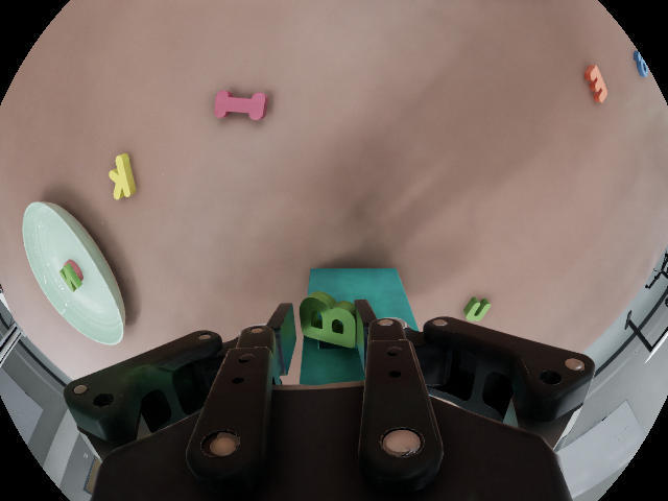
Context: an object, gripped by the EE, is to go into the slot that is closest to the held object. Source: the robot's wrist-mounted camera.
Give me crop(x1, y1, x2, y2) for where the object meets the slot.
crop(230, 240, 400, 410)
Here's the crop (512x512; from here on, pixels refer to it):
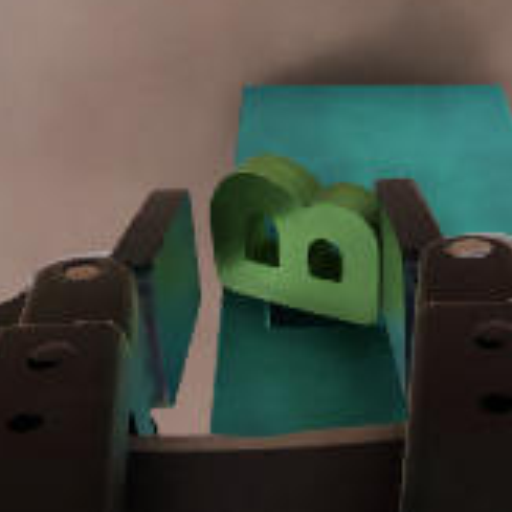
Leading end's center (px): [303, 296]
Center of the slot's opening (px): [355, 307]
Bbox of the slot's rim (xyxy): [265, 286, 447, 327]
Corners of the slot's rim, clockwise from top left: [267, 289], [440, 286], [447, 324], [265, 327]
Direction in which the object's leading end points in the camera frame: [0.01, 0.96, 0.27]
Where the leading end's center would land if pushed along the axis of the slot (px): [303, 309]
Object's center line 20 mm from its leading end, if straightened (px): [304, 216]
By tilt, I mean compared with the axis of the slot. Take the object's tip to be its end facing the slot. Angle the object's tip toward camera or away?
away
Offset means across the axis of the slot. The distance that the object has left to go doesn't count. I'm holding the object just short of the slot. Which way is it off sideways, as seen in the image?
Left.
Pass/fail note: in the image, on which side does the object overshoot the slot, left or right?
Left
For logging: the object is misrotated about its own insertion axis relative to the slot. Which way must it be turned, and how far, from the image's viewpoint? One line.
counterclockwise 25 degrees
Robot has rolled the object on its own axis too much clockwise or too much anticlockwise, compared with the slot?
clockwise
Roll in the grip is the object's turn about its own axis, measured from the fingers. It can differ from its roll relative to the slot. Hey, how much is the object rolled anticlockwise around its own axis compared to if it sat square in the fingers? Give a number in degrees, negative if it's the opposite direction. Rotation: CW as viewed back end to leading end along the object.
-27
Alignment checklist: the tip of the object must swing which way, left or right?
left
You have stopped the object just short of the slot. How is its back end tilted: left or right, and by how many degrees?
Left, 2°
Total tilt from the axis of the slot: 15°
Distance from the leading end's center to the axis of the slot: 9 mm
